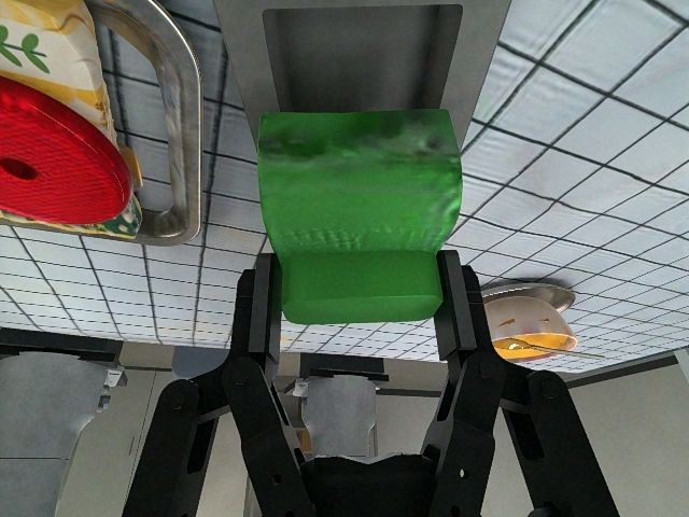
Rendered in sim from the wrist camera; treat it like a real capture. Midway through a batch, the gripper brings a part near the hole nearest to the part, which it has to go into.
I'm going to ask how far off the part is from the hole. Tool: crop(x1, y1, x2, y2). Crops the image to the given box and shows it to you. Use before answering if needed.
crop(180, 0, 590, 410)
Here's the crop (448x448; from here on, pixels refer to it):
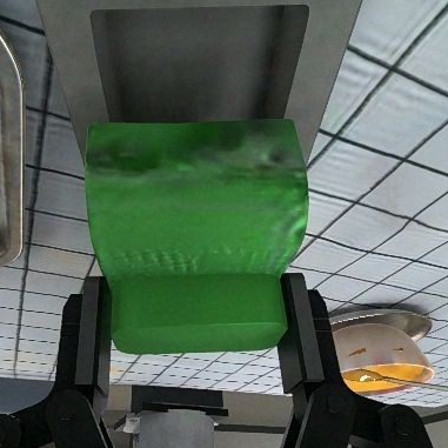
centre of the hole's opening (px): x=197, y=105
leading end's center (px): x=188, y=188
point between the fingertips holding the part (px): x=193, y=289
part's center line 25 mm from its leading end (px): x=191, y=243
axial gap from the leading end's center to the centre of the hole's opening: 24.8 mm
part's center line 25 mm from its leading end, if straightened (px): x=190, y=242
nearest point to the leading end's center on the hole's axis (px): x=199, y=152
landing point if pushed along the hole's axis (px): x=186, y=143
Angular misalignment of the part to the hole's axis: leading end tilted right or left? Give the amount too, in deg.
1° left
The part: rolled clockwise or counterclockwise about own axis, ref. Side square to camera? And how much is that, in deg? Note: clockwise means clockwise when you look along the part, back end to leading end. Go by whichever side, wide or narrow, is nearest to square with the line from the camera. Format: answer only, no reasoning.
4° clockwise
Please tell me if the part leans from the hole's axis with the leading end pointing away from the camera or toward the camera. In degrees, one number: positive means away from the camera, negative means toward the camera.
-2
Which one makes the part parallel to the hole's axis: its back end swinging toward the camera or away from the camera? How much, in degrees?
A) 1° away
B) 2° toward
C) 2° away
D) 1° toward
B
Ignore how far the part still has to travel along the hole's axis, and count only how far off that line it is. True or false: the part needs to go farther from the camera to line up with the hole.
False
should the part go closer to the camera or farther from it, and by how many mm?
closer to the camera, 16.9 mm
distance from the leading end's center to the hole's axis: 17.6 mm
